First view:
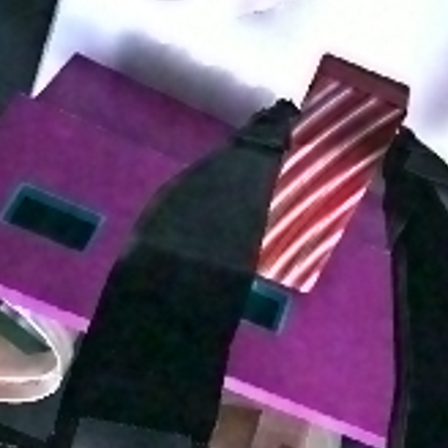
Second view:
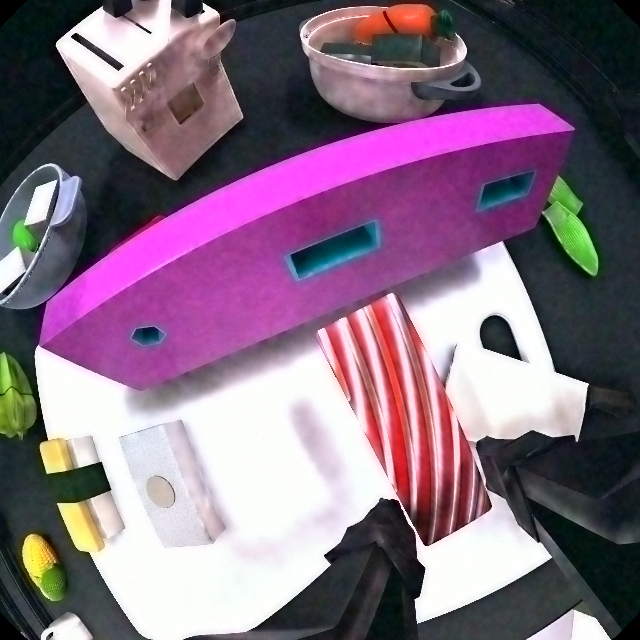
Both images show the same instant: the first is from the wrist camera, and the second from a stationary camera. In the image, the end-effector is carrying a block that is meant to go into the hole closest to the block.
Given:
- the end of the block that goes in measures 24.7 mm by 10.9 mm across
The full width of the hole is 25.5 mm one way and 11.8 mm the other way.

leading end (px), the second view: [353, 313]
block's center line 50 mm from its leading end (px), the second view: [428, 464]
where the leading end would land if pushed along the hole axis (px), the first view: [261, 278]
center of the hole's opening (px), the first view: [246, 298]
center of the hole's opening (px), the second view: [335, 250]
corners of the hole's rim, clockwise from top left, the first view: [217, 265], [289, 295], [276, 332], [201, 302]

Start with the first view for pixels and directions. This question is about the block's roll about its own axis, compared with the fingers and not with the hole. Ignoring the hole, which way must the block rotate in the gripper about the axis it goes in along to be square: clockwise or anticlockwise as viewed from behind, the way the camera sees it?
anticlockwise

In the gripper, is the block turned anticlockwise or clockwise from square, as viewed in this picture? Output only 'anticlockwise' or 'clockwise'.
clockwise
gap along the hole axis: 16.7 mm
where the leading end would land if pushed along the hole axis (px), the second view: [332, 269]
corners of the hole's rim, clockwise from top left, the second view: [288, 255], [374, 221], [377, 247], [299, 279]

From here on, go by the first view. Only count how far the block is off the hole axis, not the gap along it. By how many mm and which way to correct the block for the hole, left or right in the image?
4.4 mm left

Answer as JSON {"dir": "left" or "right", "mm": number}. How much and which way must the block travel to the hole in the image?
{"dir": "left", "mm": 4.4}

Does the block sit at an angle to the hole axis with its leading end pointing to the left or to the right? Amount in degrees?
left, 2°
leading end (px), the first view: [275, 265]

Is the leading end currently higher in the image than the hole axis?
yes
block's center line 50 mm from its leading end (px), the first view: [330, 151]
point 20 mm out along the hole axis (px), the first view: [262, 285]
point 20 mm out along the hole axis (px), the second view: [363, 306]

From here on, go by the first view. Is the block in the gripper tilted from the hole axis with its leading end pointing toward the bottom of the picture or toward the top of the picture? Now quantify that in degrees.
down, 23°
